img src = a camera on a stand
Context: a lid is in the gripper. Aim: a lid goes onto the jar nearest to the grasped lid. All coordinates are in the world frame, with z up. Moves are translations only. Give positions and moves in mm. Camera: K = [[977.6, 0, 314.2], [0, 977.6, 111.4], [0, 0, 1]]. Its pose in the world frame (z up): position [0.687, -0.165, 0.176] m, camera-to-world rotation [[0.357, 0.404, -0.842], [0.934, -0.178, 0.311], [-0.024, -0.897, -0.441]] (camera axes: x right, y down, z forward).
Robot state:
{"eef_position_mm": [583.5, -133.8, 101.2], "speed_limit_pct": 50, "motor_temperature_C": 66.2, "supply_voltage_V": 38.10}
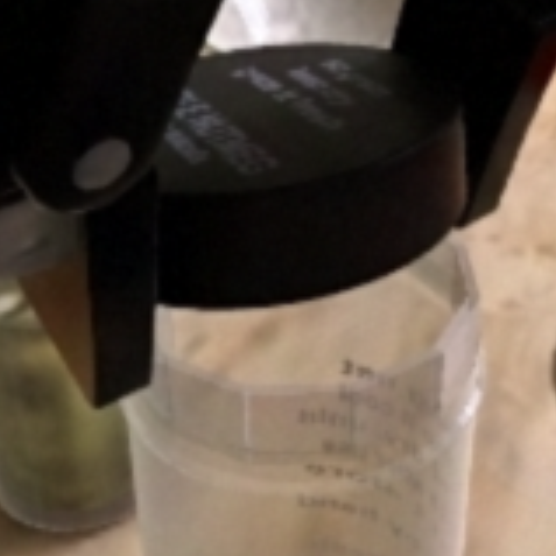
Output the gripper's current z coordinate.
101.2 mm
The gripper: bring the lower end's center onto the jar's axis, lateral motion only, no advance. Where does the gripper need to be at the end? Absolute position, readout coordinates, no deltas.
[591.7, -132.5, 101.2]
